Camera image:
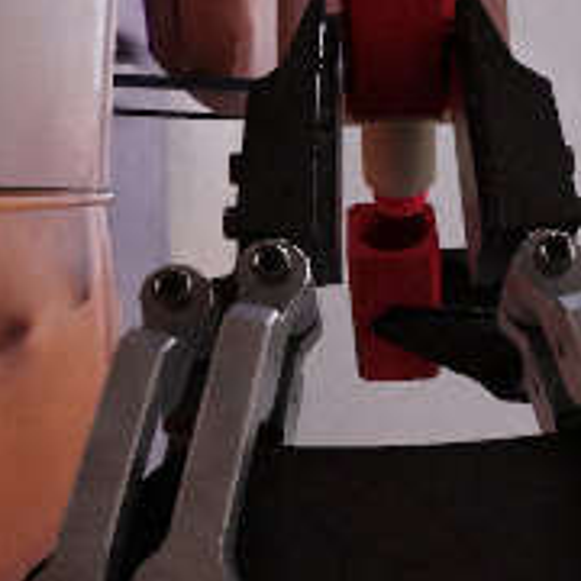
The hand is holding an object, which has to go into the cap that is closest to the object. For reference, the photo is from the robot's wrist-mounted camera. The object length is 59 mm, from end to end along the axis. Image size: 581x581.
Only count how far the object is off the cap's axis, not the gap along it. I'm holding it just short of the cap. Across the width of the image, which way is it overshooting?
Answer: To the right.
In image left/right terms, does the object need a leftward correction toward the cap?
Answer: Yes
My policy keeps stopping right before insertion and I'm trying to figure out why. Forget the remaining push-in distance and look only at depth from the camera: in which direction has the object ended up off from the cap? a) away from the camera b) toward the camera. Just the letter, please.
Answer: b
